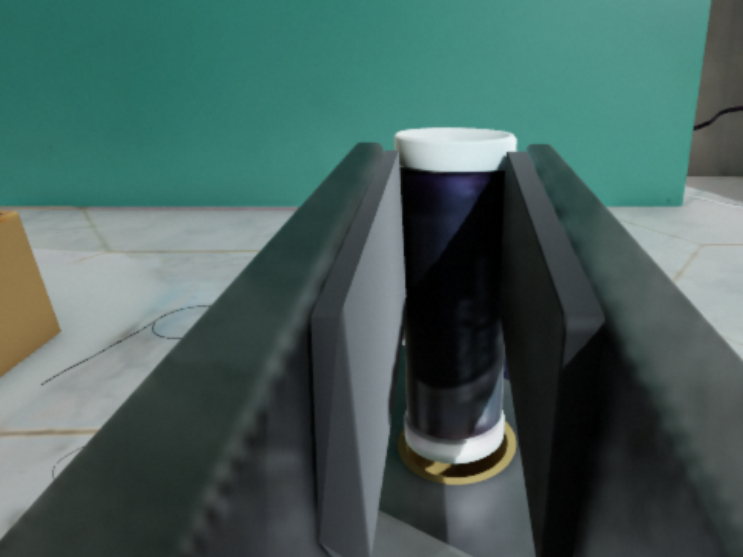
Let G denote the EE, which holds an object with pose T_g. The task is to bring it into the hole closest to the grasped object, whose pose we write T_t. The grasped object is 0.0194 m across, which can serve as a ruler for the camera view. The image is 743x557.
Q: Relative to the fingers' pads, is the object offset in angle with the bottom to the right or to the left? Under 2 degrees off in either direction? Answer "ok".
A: ok
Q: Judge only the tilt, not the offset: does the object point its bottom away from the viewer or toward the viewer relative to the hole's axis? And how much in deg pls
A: toward, 4 degrees
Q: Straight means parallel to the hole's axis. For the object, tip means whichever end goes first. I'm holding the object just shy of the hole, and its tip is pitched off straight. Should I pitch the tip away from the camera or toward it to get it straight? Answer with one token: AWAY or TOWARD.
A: AWAY
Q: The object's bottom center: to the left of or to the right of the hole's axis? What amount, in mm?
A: left, 0.5 mm
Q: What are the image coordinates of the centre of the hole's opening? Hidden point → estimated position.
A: (457, 440)
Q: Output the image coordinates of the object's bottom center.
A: (454, 433)
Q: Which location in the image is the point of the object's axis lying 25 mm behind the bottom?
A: (454, 318)
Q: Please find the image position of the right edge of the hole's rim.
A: (507, 440)
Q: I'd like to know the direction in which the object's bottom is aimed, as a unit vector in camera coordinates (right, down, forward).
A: [-0.02, 0.92, 0.39]
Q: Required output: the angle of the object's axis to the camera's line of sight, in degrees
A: 54 degrees
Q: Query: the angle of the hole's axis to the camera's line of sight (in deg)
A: 49 degrees
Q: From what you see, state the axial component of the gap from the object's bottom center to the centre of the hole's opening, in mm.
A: 2.0 mm
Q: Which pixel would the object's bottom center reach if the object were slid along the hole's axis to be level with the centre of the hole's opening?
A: (454, 441)
